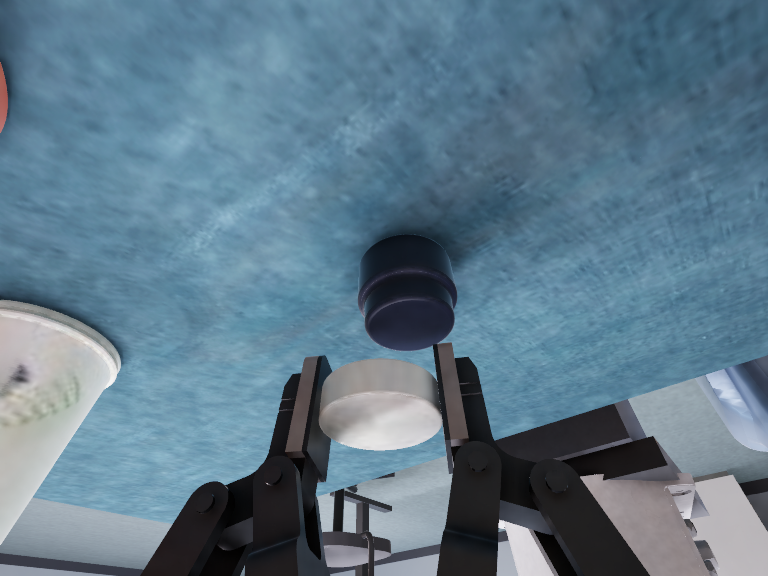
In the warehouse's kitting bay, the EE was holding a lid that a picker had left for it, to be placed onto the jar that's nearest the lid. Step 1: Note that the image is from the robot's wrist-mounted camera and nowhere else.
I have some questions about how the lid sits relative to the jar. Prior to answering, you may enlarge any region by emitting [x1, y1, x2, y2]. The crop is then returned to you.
[220, 240, 500, 520]
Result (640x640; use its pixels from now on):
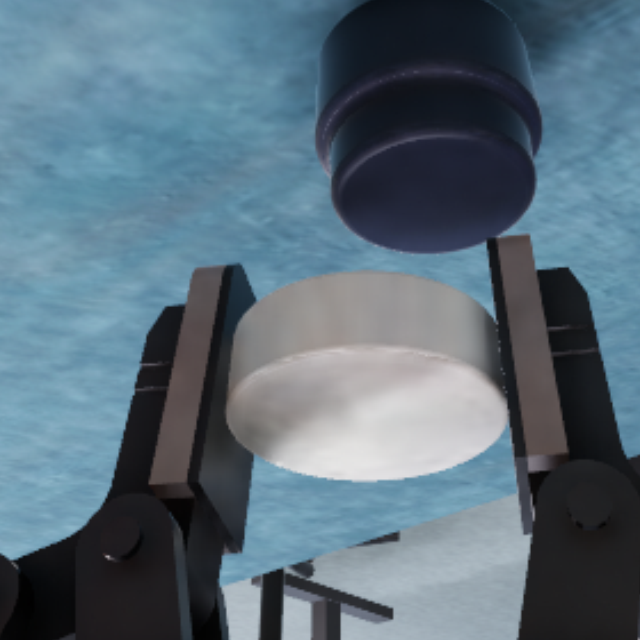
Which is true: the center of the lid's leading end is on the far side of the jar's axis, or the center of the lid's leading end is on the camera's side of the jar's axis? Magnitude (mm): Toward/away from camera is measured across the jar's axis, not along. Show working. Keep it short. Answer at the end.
Leading end at (367, 345), jar at (434, 199)
Gap along the axis ≈ 23.7 mm
Pushed straight on, it lands at (363, 218)
Its miss has a component of 14.8 px away from the camera
Scale that way ≈ 3.65 px/mm
Offset = 14.8 / 3.65 = 4.1 mm
Answer: 4.1 mm to the far side
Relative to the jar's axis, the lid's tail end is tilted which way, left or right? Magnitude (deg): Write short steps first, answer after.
Leading end at (367, 345)
10 mm back along its center line: (367, 407)
If it were straight, that would be at (369, 408)
The difference has a component of 1.6 px left
At about 6.97 px/mm, that's 1.6 / 6.97 = 0.2 mm
Its tail end leans asin(0.2 / 10) = 1° that way, so its leading end points right
Answer: 1° left
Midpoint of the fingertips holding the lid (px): (369, 311)
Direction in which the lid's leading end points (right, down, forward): [-0.01, -0.71, 0.71]
